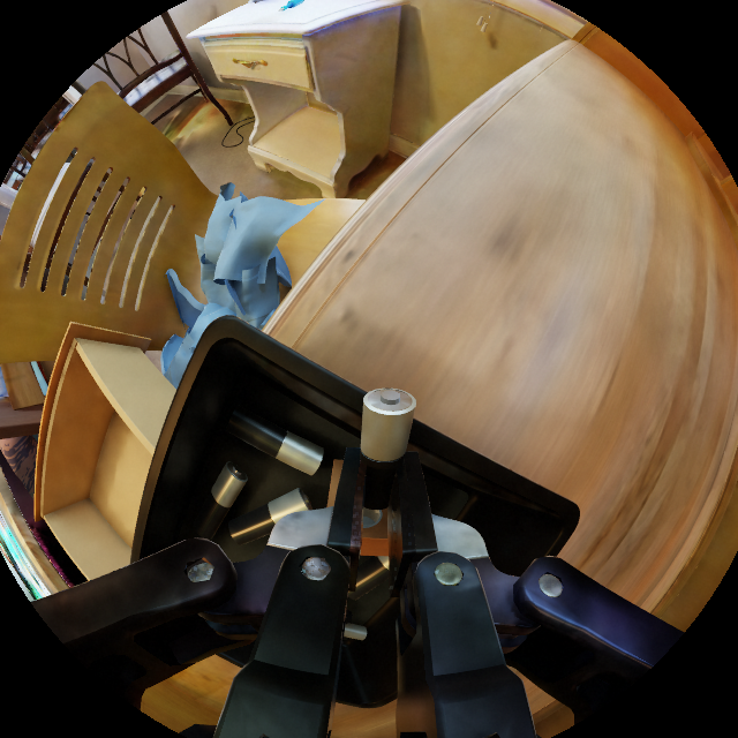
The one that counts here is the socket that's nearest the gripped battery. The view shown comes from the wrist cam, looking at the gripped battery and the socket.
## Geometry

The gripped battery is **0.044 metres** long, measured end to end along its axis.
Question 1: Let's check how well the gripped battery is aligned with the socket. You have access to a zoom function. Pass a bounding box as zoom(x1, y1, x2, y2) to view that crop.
zoom(300, 400, 510, 610)
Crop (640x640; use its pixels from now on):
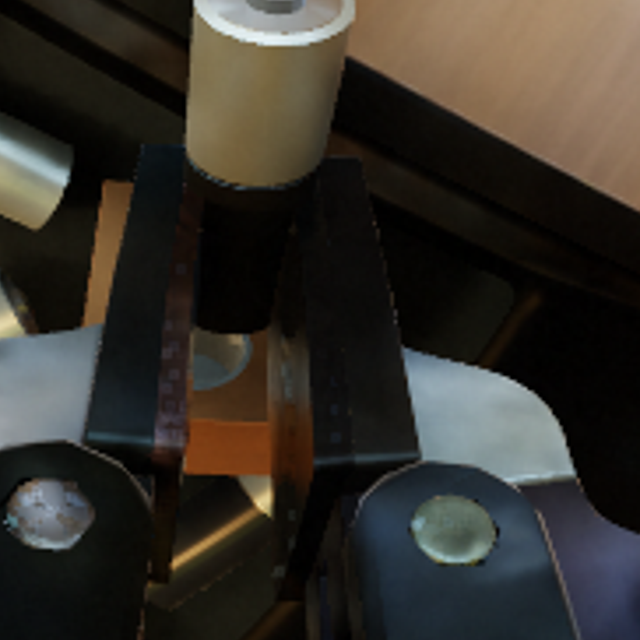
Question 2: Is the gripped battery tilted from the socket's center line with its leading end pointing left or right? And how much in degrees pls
1° right
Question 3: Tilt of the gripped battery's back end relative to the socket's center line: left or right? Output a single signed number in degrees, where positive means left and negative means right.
1
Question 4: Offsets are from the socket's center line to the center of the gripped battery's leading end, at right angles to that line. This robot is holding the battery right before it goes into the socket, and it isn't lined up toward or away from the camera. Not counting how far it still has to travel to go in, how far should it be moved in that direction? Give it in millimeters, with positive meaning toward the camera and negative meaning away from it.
-1.9 mm
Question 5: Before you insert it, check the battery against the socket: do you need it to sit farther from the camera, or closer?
Farther
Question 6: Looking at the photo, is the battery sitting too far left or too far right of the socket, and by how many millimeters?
Too far right, 4.3 mm
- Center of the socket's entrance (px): [186, 346]
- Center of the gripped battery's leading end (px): [231, 301]
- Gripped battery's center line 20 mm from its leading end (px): [248, 190]
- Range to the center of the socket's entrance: 11.0 cm
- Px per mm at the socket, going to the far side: 6.9
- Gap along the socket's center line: 15.4 mm
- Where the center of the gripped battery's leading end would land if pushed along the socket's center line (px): [220, 364]
